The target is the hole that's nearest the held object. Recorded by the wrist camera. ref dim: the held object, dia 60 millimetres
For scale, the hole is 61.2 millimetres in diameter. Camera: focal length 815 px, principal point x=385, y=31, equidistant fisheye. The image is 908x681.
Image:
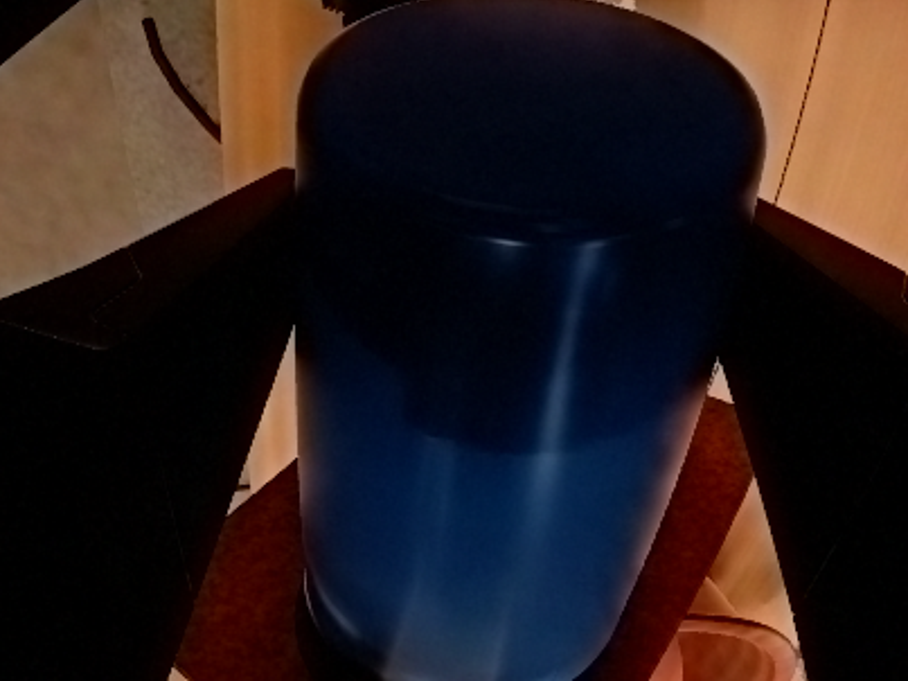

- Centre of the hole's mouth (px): x=447, y=610
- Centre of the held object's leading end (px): x=466, y=571
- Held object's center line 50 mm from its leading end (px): x=493, y=414
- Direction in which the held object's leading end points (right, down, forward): [-0.01, 0.91, 0.42]
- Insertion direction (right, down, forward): [0.01, 0.93, 0.37]
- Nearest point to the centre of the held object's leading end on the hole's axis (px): x=451, y=571
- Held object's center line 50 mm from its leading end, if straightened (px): x=484, y=400
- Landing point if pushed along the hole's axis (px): x=461, y=610
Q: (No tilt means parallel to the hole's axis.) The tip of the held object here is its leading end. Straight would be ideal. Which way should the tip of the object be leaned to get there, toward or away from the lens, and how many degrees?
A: Toward the lens, 3.1°
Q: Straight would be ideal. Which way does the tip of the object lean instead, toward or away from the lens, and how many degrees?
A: Away from the lens, 3.1°
